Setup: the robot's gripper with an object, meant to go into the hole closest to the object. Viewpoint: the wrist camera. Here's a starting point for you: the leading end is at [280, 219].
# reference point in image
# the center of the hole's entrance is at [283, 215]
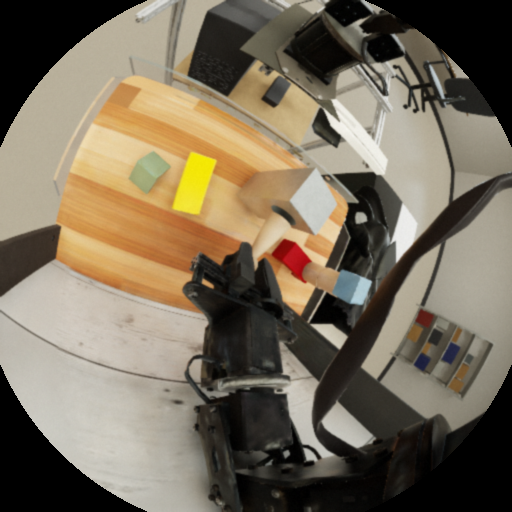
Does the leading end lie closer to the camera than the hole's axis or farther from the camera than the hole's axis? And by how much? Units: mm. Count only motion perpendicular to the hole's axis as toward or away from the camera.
Can't tell exactly from this view: somewhere between 2 mm closer and 11 mm farther. I'd look again from closer, or from another side.

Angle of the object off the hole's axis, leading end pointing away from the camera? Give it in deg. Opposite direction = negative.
-1

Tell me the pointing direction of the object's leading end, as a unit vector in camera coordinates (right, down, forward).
[0.61, -0.79, 0.05]

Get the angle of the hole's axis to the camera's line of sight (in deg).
72°

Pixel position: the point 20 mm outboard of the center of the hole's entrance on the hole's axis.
[270, 232]

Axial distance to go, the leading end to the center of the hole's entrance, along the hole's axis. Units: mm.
4 mm

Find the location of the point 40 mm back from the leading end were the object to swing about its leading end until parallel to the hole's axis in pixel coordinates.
[253, 254]

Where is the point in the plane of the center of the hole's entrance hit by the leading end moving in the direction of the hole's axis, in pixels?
[283, 216]
